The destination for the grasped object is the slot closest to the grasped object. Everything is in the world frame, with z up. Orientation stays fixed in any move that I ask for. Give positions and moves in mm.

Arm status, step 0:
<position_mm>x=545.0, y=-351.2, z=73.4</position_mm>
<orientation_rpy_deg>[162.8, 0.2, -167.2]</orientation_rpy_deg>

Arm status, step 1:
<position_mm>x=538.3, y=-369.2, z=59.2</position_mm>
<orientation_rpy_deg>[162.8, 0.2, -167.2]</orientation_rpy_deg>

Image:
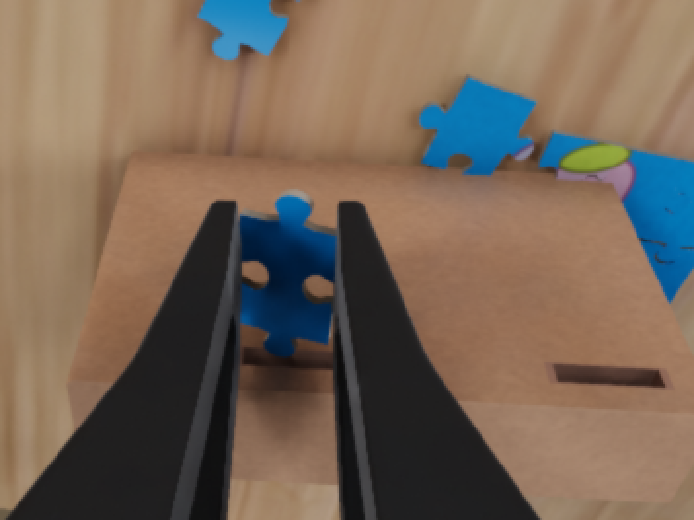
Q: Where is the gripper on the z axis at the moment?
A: 59.2
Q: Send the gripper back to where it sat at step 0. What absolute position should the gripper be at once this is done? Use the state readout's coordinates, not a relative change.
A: x=545.0, y=-351.2, z=73.4
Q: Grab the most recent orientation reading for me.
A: [162.8, 0.2, -167.2]
